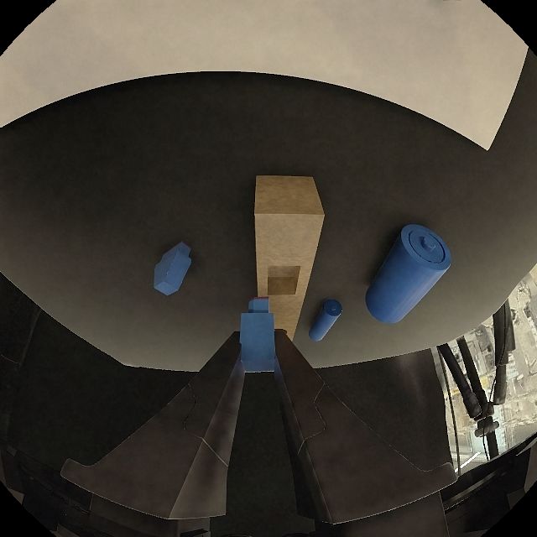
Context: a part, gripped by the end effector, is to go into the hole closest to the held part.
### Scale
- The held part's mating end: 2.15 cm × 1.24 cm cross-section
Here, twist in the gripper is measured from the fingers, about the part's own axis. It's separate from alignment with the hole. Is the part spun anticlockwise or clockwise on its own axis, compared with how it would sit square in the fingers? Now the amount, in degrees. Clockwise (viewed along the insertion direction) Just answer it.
2° anticlockwise
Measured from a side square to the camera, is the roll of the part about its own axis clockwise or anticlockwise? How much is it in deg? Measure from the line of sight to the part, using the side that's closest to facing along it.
4° anticlockwise
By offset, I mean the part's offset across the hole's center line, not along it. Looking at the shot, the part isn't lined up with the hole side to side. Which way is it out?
Left
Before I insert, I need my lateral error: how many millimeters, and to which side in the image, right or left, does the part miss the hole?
10.4 mm, left
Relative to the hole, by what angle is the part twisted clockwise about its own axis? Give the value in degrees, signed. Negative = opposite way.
-3
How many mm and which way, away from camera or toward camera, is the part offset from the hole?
2.6 mm away from the camera.
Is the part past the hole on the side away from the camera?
Yes
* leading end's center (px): (259, 305)
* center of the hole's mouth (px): (282, 281)
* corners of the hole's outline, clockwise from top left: (267, 265), (300, 265), (295, 294), (267, 295)
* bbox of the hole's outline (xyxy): [267, 265, 300, 295]
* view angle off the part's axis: 63°
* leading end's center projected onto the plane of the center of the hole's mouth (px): (260, 285)
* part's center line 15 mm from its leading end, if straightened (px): (259, 337)
